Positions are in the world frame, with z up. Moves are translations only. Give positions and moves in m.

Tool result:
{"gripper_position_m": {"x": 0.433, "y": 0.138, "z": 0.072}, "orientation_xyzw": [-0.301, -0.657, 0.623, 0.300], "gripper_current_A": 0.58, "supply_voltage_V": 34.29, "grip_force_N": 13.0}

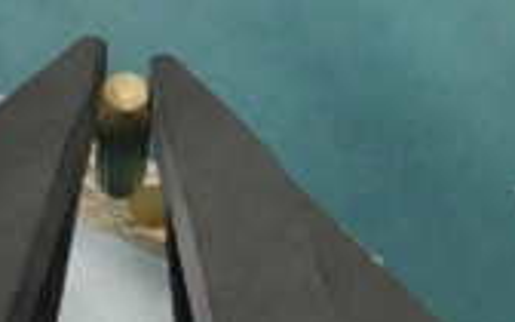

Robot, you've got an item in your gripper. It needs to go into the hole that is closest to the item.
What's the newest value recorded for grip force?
13.0 N

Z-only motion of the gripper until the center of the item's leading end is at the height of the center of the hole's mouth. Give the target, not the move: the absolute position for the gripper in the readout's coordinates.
{"x": 0.433, "y": 0.138, "z": 0.063}
